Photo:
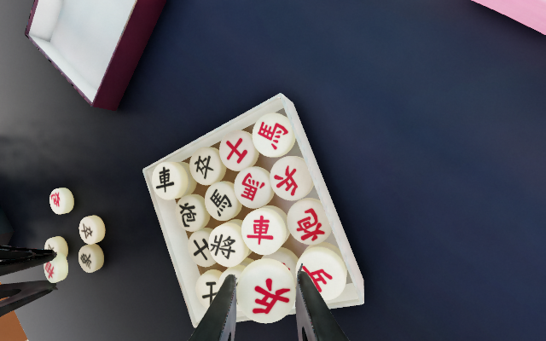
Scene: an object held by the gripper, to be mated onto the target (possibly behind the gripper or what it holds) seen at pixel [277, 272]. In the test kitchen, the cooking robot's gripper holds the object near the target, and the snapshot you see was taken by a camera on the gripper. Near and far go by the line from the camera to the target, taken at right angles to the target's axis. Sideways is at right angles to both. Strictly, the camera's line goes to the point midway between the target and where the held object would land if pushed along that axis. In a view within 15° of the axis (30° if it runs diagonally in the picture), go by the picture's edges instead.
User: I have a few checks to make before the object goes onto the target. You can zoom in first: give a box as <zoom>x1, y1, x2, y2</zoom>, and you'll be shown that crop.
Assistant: <zoom>200, 181, 360, 341</zoom>
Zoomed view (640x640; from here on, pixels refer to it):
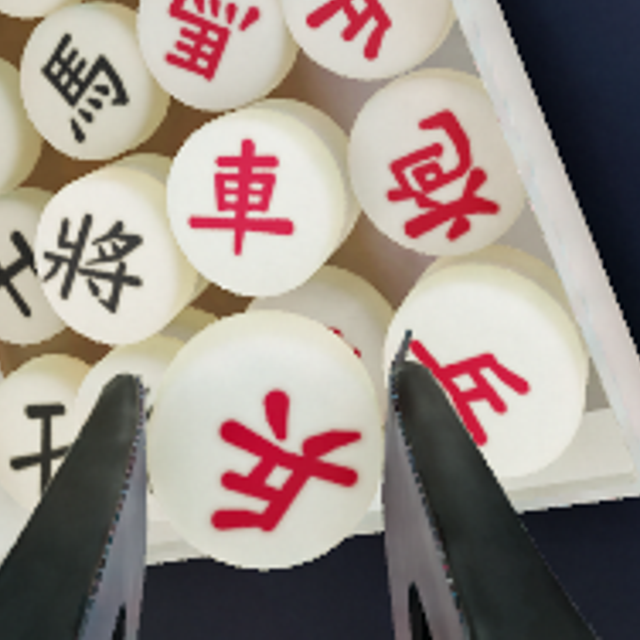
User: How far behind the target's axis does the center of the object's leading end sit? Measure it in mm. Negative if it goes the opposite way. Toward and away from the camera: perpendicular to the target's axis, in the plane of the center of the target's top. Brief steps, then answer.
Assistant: Leading end at [266, 414], target at [311, 368]
Gap along the axis ≈ 29.4 mm
Pushed straight on, it lands at [342, 310]
Its miss has a component of 65.0 px toward the viewer
Scale that way ≈ 5.85 px/mm
Offset = 65.0 / 5.85 = 11.1 mm
Answer: -11.1
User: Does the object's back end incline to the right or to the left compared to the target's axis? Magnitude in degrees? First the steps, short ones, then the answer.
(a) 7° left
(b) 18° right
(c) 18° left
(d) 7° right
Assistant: Leading end at [266, 414]
10 mm back along its center line: [265, 464]
If it were straight, that would be at [230, 462]
The difference has a component of 29.7 px to the right
At about 9.69 px/mm, that's 29.7 / 9.69 = 3.1 mm
Its back end leans asin(3.1 / 10) = 18° that way, so its leading end points to the left
Answer: b
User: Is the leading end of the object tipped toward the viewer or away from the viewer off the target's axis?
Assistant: away
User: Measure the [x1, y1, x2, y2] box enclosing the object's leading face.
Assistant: [156, 305, 375, 521]
